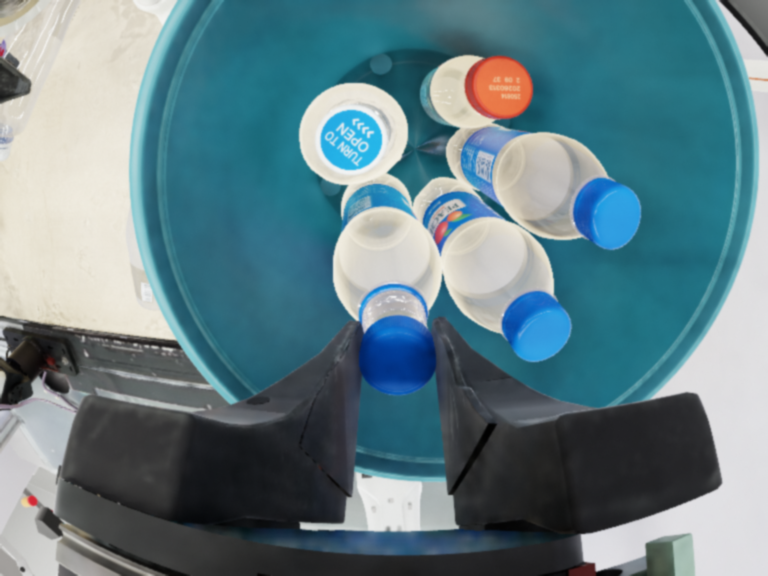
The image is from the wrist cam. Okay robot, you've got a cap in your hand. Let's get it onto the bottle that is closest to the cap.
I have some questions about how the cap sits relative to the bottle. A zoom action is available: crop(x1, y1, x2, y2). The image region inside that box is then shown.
crop(330, 300, 450, 420)
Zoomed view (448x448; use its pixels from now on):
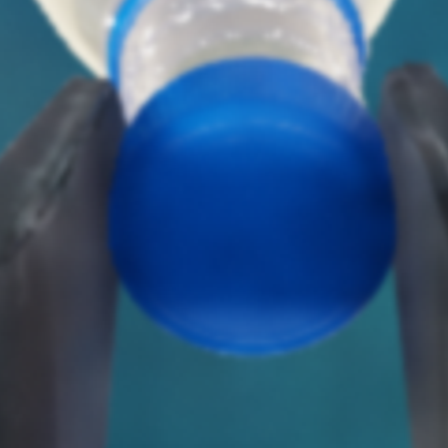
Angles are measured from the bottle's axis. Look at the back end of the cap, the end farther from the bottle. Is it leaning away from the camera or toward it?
Toward it
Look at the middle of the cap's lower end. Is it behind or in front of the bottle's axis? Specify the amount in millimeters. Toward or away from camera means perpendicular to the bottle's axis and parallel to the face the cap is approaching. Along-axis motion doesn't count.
behind, 5.3 mm
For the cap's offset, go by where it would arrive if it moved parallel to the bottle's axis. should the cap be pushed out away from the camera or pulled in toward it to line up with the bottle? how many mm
pulled in toward the camera, 5.3 mm
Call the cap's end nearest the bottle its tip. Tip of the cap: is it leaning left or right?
Right.
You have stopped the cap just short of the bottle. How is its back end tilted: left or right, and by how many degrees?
Left, 4°
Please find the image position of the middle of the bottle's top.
(246, 124)
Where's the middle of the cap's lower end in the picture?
(252, 185)
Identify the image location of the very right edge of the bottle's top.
(359, 106)
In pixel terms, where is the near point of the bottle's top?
(232, 27)
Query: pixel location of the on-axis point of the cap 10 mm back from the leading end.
(252, 228)
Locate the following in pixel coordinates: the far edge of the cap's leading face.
(268, 302)
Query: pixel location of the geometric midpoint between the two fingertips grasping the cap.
(247, 55)
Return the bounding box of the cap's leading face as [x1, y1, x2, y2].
[113, 55, 391, 302]
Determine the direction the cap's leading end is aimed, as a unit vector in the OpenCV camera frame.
[0.03, -0.29, 0.96]
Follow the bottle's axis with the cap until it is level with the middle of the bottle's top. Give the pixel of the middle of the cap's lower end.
(249, 162)
